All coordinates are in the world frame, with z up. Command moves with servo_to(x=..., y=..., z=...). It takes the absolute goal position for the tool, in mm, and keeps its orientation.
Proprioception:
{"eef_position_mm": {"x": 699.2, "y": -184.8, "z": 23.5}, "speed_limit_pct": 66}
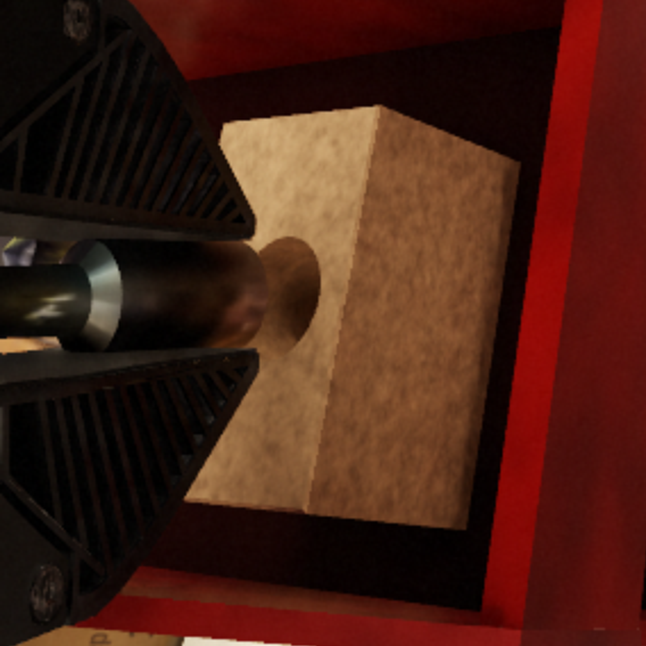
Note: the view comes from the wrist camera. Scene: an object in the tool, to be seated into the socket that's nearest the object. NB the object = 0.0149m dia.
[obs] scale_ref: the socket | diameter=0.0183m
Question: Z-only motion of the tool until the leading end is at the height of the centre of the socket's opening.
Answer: servo_to(x=699.2, y=-184.8, z=11.2)
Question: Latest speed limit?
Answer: 66%
